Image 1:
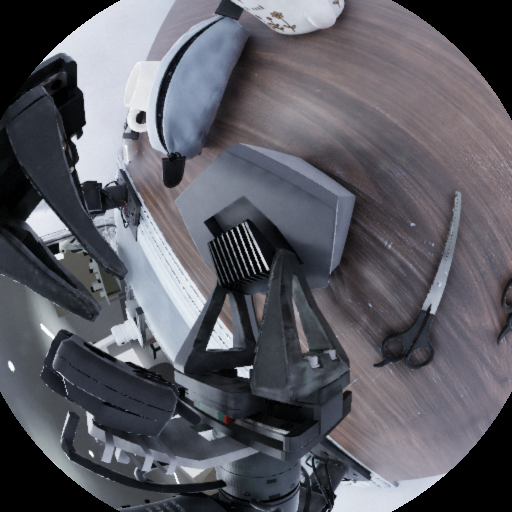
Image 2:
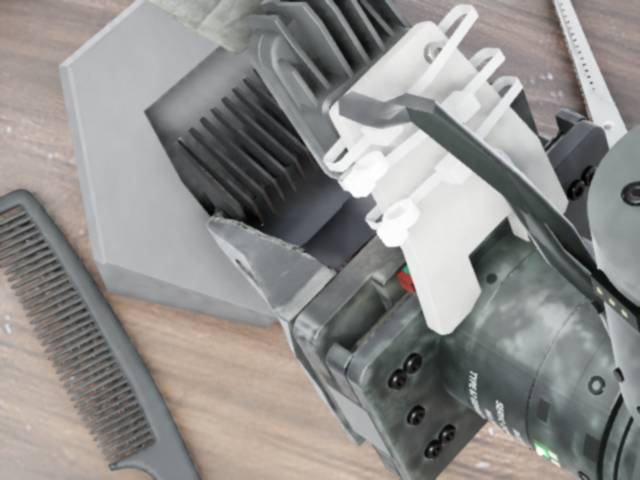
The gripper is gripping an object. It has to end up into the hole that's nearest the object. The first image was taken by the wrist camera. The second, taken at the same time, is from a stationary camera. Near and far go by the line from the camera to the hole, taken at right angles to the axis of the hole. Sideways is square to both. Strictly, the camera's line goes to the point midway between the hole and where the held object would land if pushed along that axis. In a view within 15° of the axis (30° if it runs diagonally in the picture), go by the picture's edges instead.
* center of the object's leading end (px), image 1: [252, 259]
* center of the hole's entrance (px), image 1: [248, 242]
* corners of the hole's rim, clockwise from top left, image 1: [200, 224], [249, 191], [304, 264], [248, 276]
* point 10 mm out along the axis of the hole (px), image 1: [242, 252]
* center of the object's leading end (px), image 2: [267, 165]
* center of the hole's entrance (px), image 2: [249, 135]
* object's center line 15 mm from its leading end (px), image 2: [284, 164]
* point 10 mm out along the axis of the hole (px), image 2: [259, 136]
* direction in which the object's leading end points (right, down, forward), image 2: [-0.40, -0.02, 0.92]
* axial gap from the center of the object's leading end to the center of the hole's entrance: 5.0 mm
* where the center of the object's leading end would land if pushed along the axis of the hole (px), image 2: [262, 164]
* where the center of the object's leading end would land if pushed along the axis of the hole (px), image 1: [254, 254]

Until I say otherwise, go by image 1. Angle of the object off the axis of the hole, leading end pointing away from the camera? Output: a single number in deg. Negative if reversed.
6

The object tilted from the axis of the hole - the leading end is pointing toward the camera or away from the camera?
away

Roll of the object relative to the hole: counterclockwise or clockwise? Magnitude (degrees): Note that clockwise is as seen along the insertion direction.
counterclockwise, 1°

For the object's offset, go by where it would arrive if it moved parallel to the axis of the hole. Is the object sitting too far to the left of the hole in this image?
No

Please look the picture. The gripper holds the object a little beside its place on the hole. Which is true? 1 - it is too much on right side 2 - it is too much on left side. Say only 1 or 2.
1

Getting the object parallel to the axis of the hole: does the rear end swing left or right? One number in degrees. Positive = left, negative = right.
0

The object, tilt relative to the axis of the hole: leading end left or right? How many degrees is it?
0°

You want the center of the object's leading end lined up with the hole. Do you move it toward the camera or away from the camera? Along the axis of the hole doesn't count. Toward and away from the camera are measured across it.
toward

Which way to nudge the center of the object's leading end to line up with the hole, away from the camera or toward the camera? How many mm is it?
toward, 7.1 mm
